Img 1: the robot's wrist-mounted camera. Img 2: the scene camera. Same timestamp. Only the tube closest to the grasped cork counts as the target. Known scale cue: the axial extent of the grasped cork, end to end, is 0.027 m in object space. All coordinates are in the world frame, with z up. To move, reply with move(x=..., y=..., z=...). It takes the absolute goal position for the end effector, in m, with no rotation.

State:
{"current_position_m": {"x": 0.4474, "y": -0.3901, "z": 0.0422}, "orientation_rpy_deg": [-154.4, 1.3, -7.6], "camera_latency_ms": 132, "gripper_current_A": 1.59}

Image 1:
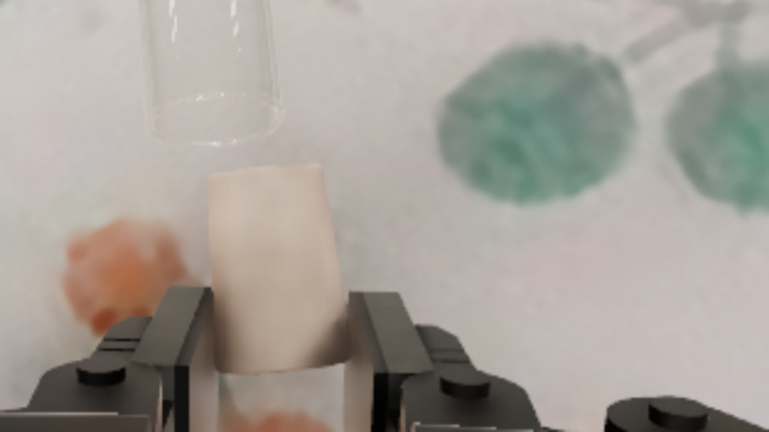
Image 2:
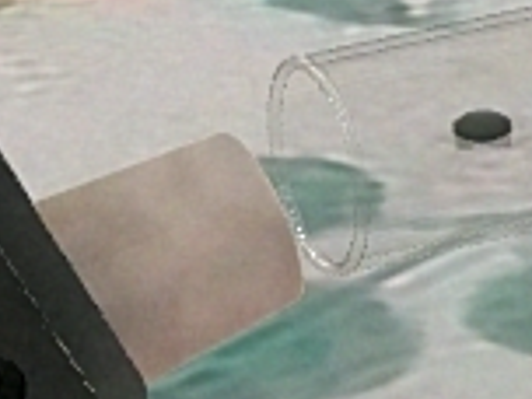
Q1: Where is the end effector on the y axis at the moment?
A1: -0.3901 m

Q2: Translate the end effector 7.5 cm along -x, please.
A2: move(x=0.3724, y=-0.3901, z=0.0422)

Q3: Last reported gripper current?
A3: 1.59 A
